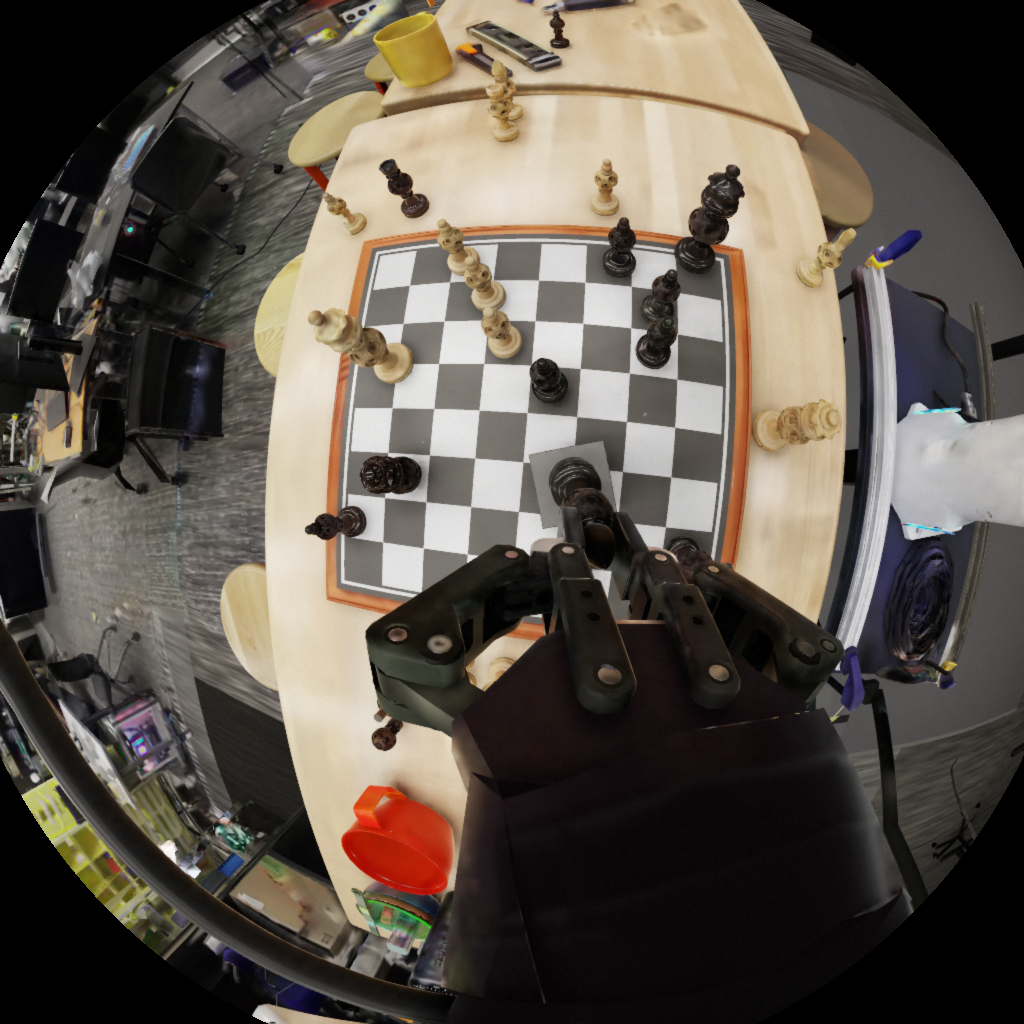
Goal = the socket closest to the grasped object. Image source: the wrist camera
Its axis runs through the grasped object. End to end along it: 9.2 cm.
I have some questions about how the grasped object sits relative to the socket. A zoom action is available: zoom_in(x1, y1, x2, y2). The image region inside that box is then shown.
zoom_in(460, 370, 690, 600)
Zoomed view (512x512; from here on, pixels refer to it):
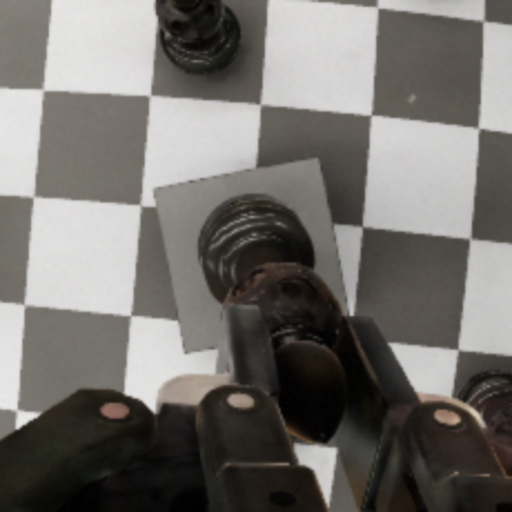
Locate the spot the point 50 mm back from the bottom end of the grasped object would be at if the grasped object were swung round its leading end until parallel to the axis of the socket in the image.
[251, 253]
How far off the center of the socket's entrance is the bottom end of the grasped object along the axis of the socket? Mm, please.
Unclear when looking along the axis: probably 23 to 50 mm. A look from the side would help.
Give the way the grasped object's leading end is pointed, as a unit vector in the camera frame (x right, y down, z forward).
[0.02, -0.42, 0.91]
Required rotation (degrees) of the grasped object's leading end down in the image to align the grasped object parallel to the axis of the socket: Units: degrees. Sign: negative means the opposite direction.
20
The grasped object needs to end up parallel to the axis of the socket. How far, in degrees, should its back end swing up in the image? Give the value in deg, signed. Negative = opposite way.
20
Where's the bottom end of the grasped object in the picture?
[253, 250]
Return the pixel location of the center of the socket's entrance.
[254, 251]
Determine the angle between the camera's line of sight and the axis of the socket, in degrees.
1°
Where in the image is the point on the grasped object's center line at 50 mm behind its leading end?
[282, 335]
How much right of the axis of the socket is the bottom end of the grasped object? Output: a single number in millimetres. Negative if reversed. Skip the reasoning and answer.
0.2
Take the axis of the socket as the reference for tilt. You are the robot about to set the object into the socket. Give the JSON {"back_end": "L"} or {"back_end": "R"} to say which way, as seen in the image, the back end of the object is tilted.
{"back_end": "R"}
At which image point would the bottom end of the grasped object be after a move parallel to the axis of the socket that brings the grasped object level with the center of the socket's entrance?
[254, 249]
